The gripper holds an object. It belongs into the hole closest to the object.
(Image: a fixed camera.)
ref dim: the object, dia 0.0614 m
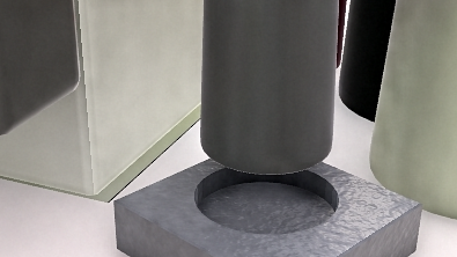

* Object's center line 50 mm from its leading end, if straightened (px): [270, 41]
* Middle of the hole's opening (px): [266, 195]
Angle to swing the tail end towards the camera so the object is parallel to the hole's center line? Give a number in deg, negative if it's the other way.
-1
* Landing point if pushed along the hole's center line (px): [265, 176]
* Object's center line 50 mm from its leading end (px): [269, 42]
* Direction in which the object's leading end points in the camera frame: [-0.03, 0.86, 0.51]
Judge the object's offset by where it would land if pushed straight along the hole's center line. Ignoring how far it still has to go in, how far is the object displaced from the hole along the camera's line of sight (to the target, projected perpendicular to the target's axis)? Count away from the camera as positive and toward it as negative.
+18.2 mm
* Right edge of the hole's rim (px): [339, 198]
